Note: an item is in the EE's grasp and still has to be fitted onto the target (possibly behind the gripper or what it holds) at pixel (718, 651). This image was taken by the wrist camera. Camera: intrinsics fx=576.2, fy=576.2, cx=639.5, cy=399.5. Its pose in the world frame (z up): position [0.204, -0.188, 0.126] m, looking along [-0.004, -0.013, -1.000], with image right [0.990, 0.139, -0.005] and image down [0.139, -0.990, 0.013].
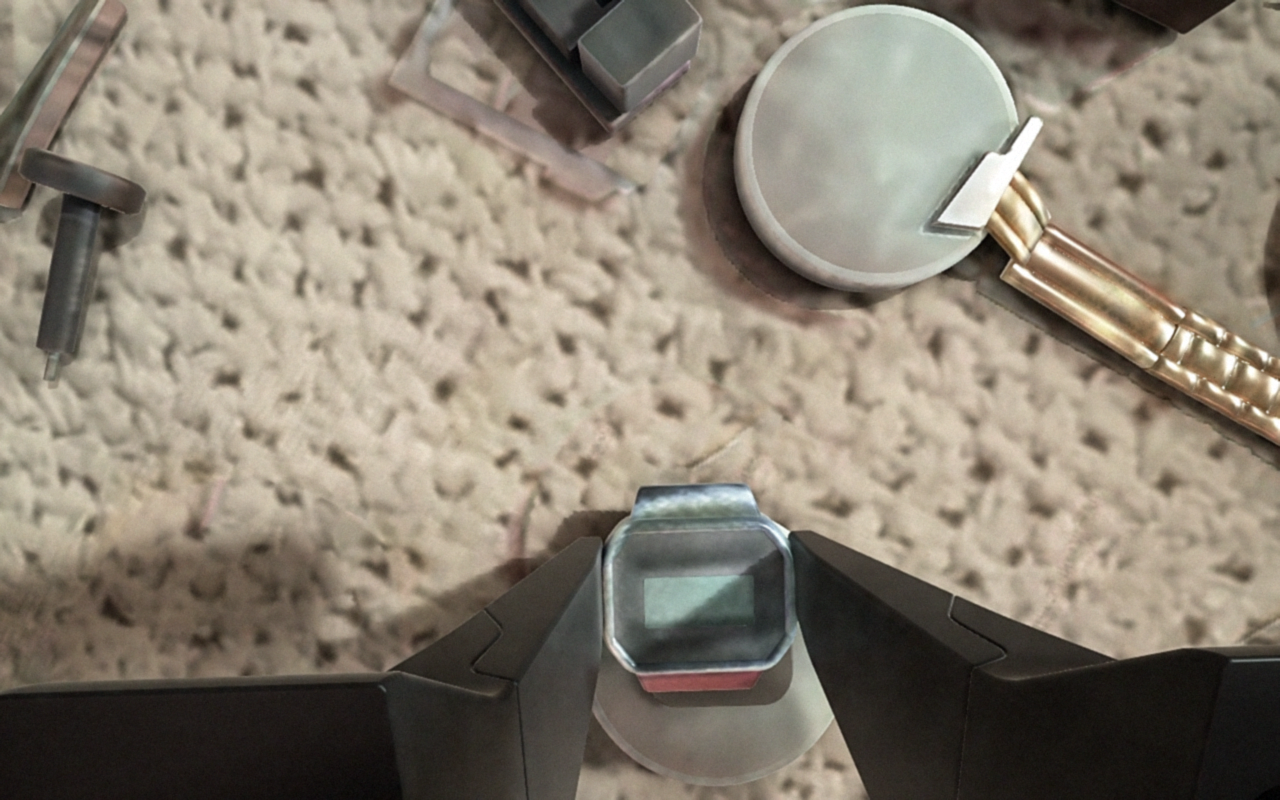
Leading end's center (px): x=695, y=583
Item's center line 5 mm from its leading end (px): x=697, y=593
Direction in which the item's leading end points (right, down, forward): [0.00, -0.02, 1.00]
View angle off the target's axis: 25°
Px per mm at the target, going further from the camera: 4.9
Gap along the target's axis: 7.0 mm
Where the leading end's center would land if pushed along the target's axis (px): x=692, y=572
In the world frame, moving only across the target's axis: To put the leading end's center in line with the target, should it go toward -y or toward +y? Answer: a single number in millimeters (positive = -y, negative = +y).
+15.1
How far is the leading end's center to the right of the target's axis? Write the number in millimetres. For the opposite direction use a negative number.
-0.8
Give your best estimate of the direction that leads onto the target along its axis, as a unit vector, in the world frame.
[0.00, 0.00, -1.00]
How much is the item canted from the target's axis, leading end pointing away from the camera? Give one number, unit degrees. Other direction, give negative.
0
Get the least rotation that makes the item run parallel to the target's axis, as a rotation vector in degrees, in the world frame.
[0, -1, 0]
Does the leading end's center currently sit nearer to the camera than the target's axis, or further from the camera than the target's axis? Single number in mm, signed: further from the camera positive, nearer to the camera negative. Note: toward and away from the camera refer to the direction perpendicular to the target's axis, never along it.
-16.9
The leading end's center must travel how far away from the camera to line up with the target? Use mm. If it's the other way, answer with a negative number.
+16.9
